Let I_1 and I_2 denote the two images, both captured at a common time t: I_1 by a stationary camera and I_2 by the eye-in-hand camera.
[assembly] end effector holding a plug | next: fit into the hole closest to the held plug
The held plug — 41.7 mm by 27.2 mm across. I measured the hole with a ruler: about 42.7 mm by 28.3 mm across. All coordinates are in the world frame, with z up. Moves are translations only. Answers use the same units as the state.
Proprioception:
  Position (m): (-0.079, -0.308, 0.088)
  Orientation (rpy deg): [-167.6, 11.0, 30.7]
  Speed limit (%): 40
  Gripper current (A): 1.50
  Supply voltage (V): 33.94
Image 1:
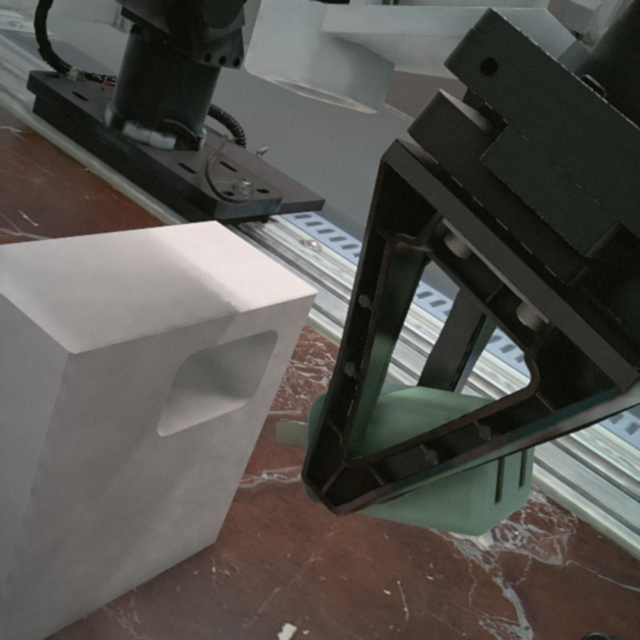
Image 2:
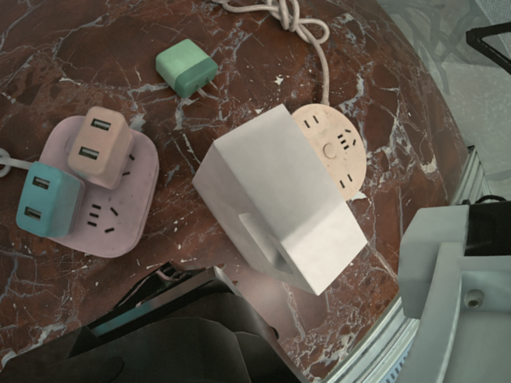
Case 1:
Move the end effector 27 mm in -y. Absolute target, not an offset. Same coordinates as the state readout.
(-0.079, -0.335, 0.088)
